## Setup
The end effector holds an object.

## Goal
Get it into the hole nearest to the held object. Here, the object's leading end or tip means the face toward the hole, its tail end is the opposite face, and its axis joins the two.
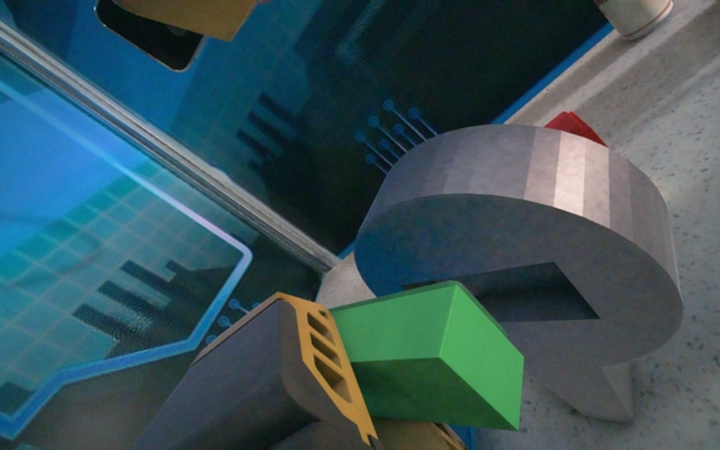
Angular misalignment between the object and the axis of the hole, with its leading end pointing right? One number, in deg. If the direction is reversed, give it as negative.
-1.1

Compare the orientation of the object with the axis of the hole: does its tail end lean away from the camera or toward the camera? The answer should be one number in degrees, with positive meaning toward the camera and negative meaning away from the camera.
6.3

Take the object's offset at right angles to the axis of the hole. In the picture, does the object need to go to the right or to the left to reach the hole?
It needs to go to the right.

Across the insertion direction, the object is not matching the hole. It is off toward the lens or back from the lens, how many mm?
Toward the lens, 16 mm.
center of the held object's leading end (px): x=405, y=320
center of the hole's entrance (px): x=486, y=300
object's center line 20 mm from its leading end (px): x=385, y=379
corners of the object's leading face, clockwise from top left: x=324, y=309, x=457, y=277, x=512, y=336, x=370, y=349
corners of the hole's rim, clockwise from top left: x=399, y=285, x=553, y=261, x=601, y=319, x=444, y=324
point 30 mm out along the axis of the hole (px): x=470, y=377
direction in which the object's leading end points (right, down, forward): [0.37, -0.67, 0.64]
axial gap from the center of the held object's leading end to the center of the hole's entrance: 26 mm
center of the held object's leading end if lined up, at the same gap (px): x=473, y=364
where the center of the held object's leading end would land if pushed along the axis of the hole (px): x=426, y=258
